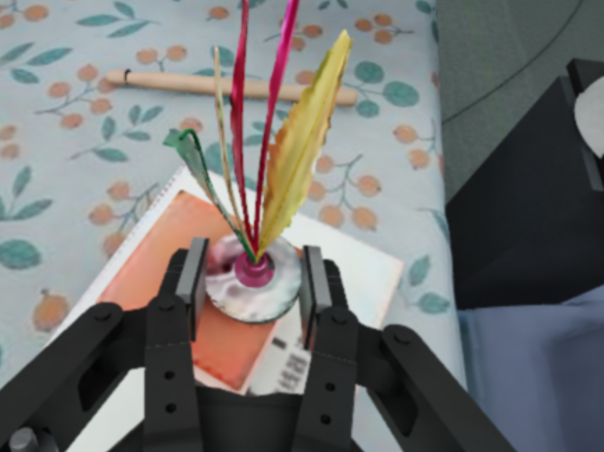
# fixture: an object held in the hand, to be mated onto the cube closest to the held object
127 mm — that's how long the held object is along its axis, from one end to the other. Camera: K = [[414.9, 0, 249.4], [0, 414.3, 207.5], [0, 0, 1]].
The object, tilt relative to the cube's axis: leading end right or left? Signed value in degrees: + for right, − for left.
-1

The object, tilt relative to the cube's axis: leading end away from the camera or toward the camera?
Toward

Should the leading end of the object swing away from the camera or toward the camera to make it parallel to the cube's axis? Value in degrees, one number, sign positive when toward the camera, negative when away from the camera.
-4

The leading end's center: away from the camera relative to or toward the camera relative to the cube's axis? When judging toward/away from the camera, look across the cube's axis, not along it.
Toward

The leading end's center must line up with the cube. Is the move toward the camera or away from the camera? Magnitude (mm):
Away, 5 mm
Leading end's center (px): (255, 280)
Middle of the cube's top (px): (206, 277)
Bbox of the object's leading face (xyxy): [210, 241, 299, 325]
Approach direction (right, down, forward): [-0.02, 0.49, 0.87]
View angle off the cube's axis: 21°
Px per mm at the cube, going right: 2.2
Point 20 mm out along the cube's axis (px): (202, 260)
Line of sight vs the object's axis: 24°
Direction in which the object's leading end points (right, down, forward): [-0.03, 0.56, 0.83]
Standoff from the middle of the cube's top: 6 mm
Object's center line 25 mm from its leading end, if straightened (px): (257, 258)
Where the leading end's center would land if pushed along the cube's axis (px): (254, 285)
